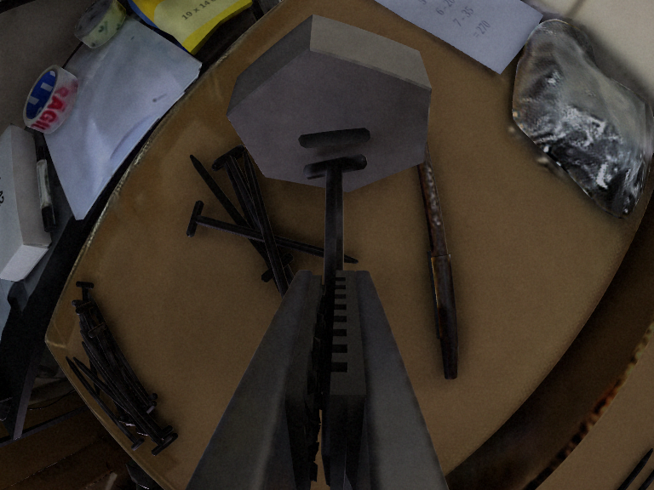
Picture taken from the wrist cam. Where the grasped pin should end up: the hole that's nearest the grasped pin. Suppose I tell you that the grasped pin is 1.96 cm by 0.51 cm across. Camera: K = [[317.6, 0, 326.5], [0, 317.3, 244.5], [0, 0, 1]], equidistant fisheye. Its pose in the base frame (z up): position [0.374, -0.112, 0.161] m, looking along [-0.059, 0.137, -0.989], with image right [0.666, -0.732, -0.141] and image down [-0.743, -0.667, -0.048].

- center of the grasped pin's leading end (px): x=334, y=160
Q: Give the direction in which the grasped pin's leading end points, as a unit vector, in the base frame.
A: [0.69, 0.66, -0.30]
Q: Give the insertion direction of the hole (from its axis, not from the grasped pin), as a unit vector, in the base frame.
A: [0.67, 0.66, -0.33]
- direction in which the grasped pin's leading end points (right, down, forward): [0.02, -0.94, 0.35]
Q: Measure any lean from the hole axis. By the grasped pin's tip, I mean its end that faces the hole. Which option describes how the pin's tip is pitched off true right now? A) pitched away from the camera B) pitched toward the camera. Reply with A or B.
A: B
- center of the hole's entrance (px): x=334, y=138
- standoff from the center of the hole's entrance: 4.8 mm
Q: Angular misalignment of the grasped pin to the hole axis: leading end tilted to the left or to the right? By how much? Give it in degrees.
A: 0°
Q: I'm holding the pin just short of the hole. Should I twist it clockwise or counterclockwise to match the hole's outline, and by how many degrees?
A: Clockwise, 11 degrees.
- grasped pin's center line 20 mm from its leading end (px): x=334, y=220
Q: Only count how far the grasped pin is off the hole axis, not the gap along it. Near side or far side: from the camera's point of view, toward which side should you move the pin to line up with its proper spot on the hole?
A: Near side
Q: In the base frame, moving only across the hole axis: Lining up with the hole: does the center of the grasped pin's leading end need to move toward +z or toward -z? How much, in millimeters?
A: 4.4 mm +z
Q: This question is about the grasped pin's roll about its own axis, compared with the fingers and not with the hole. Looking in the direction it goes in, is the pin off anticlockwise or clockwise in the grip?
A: anticlockwise
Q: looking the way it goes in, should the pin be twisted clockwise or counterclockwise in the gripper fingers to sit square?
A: clockwise
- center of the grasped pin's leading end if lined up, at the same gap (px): x=334, y=150
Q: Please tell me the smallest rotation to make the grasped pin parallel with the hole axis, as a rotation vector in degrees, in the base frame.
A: [-1, 1, 1]
